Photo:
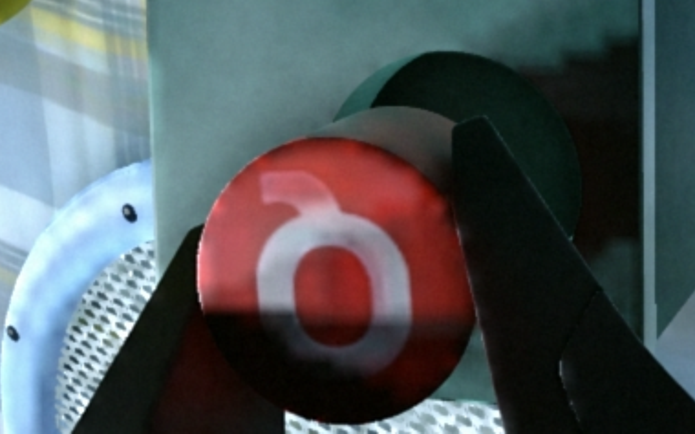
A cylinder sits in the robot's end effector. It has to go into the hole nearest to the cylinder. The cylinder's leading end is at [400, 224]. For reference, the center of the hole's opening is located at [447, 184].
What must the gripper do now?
Shift the cylinder 5.7 mm right and 5.2 mm up in the image. Then push it straight in.
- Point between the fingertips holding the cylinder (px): [344, 204]
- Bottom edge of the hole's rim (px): [446, 314]
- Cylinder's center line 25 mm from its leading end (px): [342, 274]
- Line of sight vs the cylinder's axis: 18.5°
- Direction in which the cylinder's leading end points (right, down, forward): [0.27, -0.08, 0.96]
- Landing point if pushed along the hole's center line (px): [401, 223]
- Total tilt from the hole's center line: 0.5°
